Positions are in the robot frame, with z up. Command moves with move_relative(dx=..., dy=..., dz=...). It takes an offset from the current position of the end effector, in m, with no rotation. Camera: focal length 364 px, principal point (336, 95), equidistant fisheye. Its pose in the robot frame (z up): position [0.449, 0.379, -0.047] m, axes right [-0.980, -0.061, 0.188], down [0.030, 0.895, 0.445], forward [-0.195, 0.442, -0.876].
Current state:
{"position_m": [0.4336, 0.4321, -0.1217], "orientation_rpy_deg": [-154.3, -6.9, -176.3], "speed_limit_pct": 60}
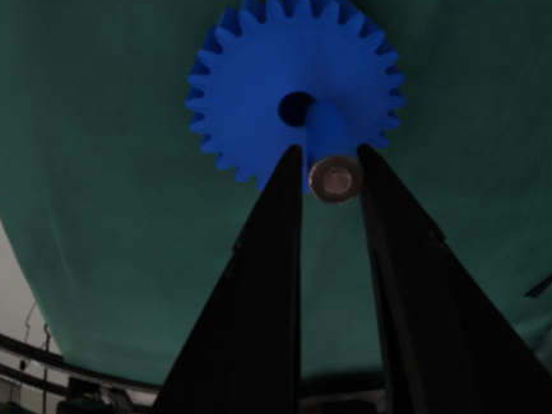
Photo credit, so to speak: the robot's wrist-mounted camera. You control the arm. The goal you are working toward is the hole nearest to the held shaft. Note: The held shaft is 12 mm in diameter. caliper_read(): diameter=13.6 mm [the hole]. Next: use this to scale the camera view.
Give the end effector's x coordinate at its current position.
0.4336 m

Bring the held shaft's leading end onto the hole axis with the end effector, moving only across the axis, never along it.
move_relative(dx=0.0075, dy=0.0012, dz=0.0000)

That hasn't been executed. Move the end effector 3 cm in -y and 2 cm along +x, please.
move_relative(dx=0.0200, dy=-0.0300, dz=0.0000)
